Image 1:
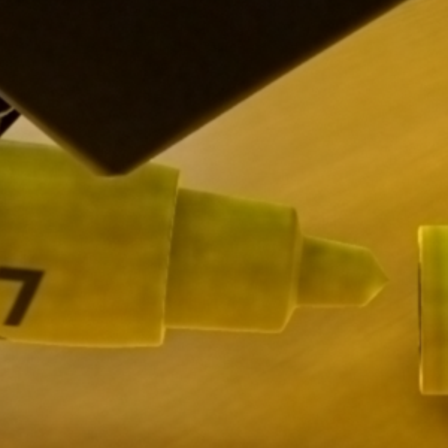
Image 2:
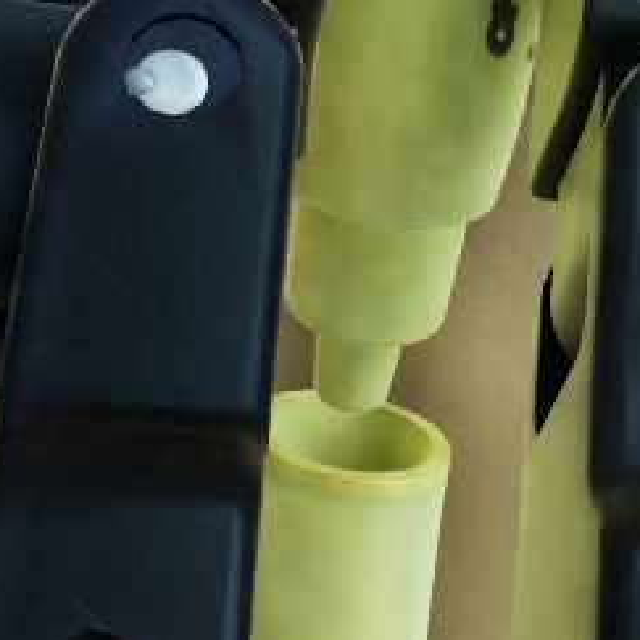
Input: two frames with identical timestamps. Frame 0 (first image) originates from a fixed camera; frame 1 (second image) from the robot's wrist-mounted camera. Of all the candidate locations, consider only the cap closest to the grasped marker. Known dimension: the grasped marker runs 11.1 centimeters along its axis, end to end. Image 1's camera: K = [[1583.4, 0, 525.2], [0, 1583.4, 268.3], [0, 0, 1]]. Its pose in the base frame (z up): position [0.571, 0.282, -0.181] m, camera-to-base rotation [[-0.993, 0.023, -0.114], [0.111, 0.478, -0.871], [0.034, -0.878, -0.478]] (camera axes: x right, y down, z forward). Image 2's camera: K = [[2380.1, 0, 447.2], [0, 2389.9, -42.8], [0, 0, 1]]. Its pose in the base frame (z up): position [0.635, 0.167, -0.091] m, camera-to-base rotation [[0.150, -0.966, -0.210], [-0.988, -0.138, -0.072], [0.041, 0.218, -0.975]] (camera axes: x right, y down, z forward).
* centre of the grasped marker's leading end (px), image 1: [389, 280]
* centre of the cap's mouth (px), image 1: [420, 310]
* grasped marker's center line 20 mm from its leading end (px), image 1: [161, 255]
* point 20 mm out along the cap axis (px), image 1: [196, 312]
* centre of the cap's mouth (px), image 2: [348, 433]
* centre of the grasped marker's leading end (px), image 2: [346, 416]
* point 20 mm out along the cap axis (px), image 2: [396, 174]
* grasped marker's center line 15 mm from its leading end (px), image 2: [377, 230]
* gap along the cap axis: 2.8 mm
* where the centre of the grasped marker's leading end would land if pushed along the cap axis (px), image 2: [339, 452]
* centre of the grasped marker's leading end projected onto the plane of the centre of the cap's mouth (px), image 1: [420, 280]

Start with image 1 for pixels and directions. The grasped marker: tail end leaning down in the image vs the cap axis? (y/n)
no

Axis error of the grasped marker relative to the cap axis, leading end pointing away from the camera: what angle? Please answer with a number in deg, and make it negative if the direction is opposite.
6

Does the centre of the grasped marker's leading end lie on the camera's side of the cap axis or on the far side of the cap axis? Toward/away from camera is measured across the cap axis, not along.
camera's side

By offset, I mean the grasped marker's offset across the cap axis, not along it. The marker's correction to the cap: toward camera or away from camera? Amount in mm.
Away from camera, 2.3 mm.

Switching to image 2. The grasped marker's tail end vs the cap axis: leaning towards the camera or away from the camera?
towards
